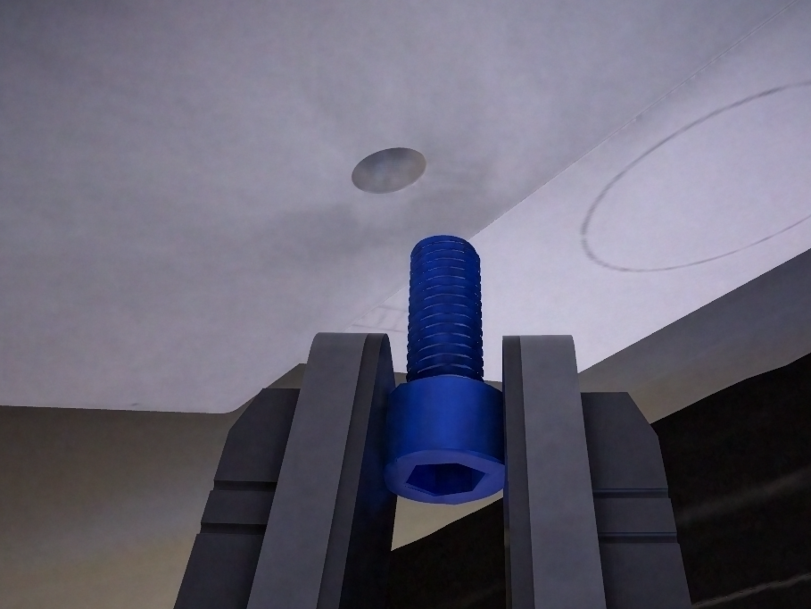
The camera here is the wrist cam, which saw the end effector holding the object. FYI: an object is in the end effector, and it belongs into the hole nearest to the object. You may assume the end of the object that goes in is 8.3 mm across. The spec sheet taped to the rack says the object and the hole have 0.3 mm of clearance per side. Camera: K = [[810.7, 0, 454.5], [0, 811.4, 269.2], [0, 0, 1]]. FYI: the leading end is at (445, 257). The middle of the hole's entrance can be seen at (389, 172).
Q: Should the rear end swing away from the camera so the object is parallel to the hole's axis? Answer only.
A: Yes
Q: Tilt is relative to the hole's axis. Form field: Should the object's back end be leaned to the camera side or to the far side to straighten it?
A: The back end should be leaned 14° to the far side.
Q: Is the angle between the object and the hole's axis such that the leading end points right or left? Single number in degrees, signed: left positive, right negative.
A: -12
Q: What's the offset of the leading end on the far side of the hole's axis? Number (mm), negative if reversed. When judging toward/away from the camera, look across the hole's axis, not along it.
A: 4.9
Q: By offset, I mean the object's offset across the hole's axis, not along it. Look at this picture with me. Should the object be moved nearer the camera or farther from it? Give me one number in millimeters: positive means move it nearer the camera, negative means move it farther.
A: +4.9 mm
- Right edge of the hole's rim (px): (426, 162)
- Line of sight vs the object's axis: 50°
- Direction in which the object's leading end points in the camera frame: [-0.01, -0.78, 0.63]
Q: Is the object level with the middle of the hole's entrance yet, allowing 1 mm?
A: No
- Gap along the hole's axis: 10.5 mm
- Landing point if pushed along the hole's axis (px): (424, 185)
